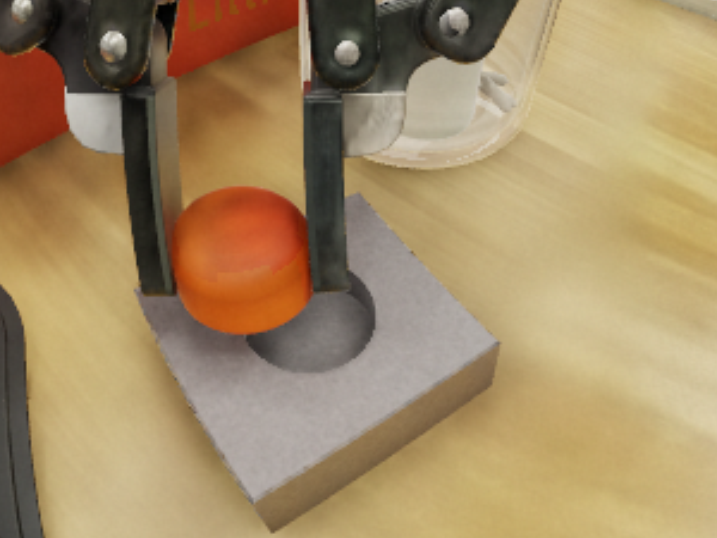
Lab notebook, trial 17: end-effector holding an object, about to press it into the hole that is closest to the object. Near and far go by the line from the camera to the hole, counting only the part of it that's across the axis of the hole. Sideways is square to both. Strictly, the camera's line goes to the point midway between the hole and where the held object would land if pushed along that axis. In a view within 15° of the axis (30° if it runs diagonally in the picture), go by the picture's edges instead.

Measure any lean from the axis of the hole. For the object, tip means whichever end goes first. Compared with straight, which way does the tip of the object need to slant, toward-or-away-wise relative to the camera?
Away from the camera

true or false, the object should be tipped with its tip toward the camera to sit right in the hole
false
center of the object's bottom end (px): [247, 279]
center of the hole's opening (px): [307, 312]
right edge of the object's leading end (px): [316, 269]
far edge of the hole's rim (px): [295, 258]
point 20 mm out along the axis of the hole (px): [298, 251]
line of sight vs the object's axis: 46°
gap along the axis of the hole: 13.8 mm
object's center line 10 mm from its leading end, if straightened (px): [240, 245]
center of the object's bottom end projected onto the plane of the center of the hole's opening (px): [256, 320]
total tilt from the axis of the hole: 7°
